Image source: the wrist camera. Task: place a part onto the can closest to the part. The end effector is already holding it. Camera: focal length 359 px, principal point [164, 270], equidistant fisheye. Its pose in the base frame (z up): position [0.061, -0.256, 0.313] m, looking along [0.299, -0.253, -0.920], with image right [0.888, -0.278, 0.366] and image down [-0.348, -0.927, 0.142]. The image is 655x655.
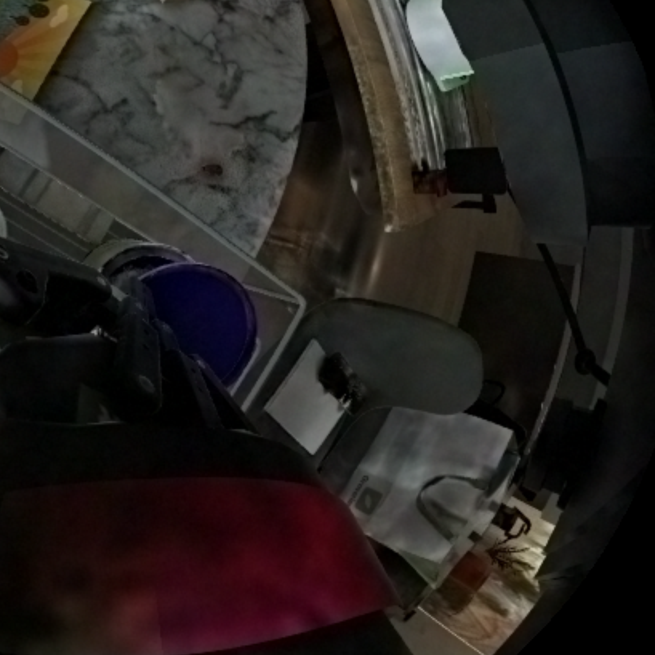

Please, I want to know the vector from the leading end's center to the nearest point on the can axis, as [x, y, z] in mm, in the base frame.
[-1.7, 6.8, 0.0]

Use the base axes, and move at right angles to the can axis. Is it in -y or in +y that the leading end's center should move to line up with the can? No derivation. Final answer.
+y

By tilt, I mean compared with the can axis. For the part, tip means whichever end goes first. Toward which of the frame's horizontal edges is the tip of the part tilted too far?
Toward the top edge

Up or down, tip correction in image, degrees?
Down 6°

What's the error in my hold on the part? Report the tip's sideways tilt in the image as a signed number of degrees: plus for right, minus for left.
7°

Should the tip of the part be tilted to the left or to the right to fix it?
The tip should be tilted to the left.

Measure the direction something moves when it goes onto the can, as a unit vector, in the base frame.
[0.00, 0.00, -1.00]

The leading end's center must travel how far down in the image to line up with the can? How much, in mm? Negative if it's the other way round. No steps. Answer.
-6

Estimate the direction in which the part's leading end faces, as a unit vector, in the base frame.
[0.15, 0.06, -0.99]
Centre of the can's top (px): [151, 310]
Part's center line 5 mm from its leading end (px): [182, 341]
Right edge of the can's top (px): [211, 304]
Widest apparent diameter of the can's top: 134 px
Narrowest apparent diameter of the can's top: 122 px
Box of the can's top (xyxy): [84, 243, 211, 373]
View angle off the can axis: 24°
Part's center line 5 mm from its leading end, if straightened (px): [183, 340]
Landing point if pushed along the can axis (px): [156, 319]
